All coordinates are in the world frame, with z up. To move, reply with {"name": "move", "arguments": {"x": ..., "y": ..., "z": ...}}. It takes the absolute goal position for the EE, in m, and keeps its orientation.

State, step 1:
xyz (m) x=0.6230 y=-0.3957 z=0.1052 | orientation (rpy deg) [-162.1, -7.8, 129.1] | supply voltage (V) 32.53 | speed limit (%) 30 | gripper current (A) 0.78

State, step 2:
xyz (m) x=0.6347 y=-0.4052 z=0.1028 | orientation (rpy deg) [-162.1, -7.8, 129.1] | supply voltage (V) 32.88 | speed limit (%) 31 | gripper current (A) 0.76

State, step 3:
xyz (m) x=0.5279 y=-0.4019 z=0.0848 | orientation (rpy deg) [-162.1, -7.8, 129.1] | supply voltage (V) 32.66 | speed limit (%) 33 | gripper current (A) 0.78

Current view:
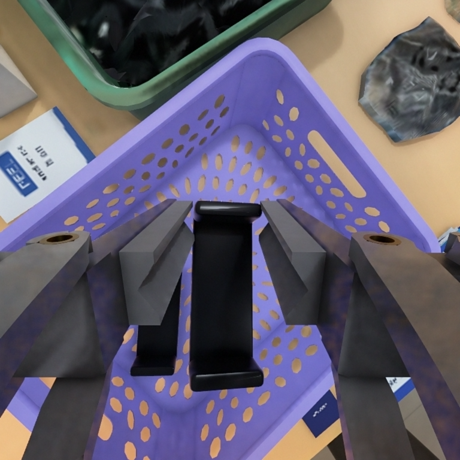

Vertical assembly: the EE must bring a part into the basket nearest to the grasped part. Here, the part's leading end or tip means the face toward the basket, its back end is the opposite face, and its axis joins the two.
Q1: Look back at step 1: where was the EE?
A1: x=0.6230 y=-0.3957 z=0.1052

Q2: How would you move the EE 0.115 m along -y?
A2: {"name": "move", "arguments": {"x": 0.5279, "y": -0.5169, "z": 0.0848}}
